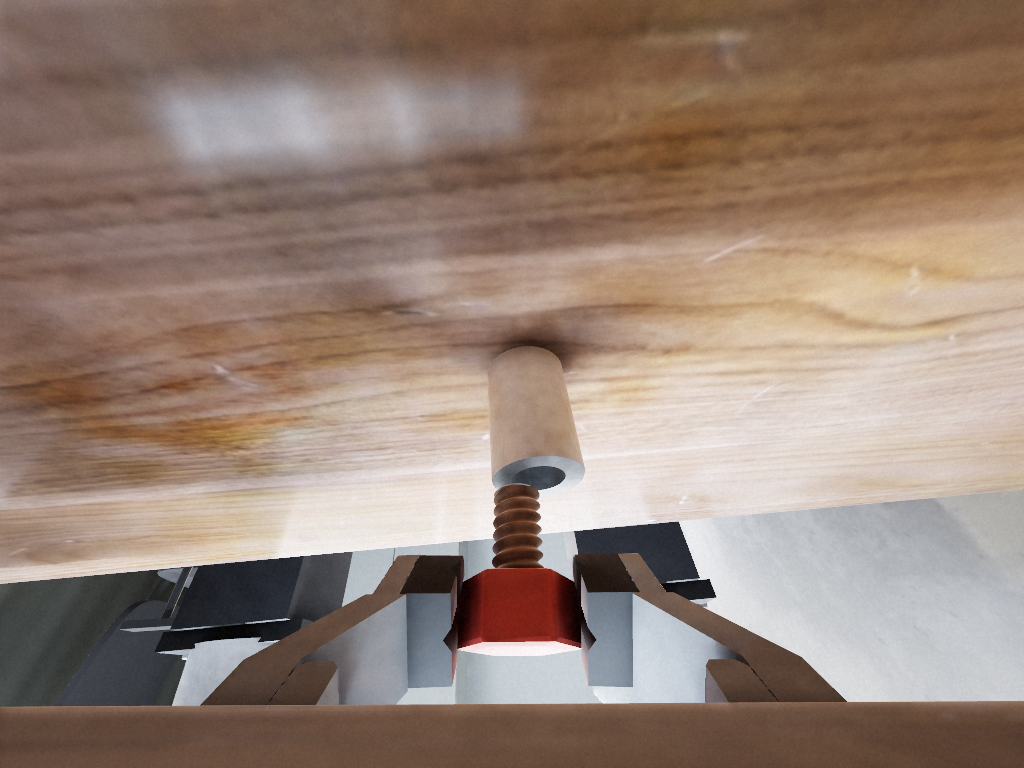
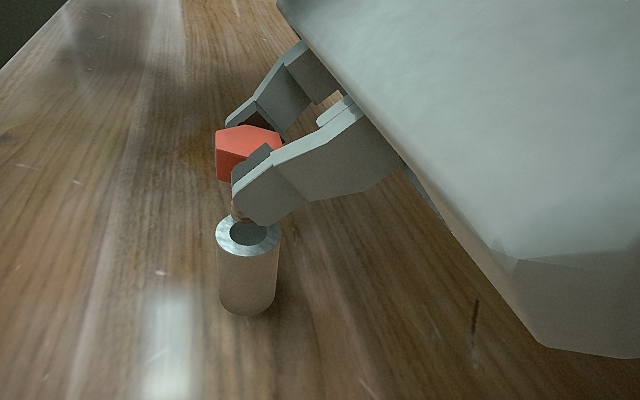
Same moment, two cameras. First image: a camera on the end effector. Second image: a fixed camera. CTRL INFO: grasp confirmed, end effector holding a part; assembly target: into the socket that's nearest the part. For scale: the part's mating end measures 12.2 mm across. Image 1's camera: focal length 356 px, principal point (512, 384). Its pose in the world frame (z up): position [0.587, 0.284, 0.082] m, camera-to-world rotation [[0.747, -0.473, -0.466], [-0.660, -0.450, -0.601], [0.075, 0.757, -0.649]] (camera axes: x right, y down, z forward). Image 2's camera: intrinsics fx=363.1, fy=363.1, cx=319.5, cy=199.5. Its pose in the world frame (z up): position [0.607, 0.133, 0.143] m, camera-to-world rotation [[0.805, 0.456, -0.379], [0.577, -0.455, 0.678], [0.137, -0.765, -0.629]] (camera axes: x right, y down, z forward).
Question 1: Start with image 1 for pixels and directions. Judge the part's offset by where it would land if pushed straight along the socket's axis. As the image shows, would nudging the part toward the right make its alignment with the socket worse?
No

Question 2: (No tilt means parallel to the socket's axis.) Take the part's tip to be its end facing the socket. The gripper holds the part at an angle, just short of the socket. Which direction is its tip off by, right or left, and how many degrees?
Right, 3.9 degrees

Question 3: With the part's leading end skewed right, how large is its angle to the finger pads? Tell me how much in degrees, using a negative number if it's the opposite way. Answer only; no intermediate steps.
0.0

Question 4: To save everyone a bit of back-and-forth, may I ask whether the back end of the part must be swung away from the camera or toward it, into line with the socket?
Away

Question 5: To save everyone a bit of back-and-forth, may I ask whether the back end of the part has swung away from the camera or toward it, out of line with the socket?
Toward
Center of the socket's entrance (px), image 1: (538, 479)
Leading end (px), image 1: (516, 491)
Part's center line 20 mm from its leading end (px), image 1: (517, 573)
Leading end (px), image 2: (246, 215)
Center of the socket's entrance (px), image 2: (248, 232)
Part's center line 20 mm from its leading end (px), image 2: (248, 173)
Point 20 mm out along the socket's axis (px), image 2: (249, 193)
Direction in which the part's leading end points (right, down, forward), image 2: [-0.15, 0.81, 0.57]
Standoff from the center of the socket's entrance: 3.0 mm
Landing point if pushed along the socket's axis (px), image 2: (246, 221)
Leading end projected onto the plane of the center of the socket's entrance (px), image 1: (515, 481)
